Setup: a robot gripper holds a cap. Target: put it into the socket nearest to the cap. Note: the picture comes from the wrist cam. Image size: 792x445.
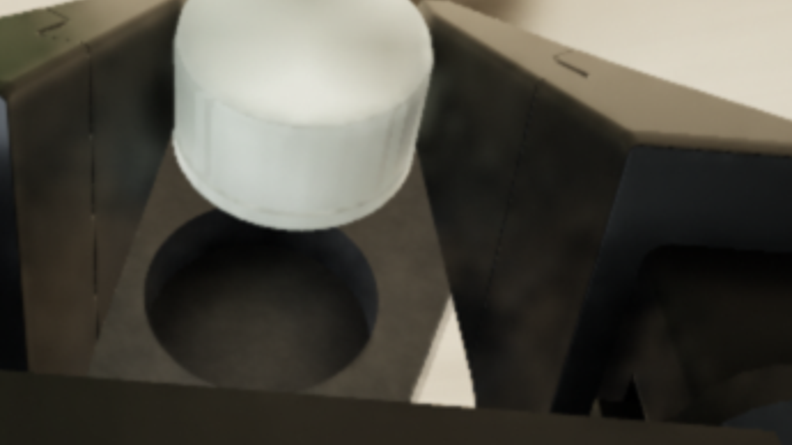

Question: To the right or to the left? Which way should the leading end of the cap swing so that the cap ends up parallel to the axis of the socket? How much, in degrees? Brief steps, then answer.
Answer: Leading end at (293, 137)
10 mm back along its center line: (299, 85)
If it were straight, that would be at (298, 84)
The difference has a component of 0.2 px to the right
At about 7.77 px/mm, that's 0.2 / 7.77 = 0.0 mm
Its tail end leans asin(0.0 / 10) = 0° that way
Answer: 0°

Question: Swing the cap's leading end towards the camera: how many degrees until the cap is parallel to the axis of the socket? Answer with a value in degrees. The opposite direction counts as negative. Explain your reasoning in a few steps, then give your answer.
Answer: Leading end at (293, 137)
10 mm back along its center line: (299, 85)
If it were straight, that would be at (298, 84)
The difference has a component of 0.9 px nearer to the camera
At about 5.34 px/mm, that's 0.9 / 5.34 = 0.2 mm
Its tail end leans asin(0.2 / 10) = 1° that way, so its leading end points further from the camera
Answer: 1

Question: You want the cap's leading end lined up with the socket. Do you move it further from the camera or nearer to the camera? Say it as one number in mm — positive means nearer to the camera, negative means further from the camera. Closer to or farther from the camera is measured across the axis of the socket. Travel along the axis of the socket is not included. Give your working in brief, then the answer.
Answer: Leading end at (293, 137), socket at (261, 291)
Gap along the axis ≈ 33.1 mm
Pushed straight in, it lands at (278, 283)
Its miss has a component of 10.0 px further from the camera
Scale that way ≈ 5.21 px/mm
Offset = 10.0 / 5.21 = 1.9 mm
Answer: 1.9

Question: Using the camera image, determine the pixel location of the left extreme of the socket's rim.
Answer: (145, 280)

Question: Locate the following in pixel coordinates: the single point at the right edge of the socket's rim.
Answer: (378, 303)

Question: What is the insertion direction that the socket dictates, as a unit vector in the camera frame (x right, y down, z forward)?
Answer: [-0.05, 0.69, 0.72]

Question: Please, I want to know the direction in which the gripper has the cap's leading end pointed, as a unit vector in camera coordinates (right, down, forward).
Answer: [-0.06, 0.68, 0.74]
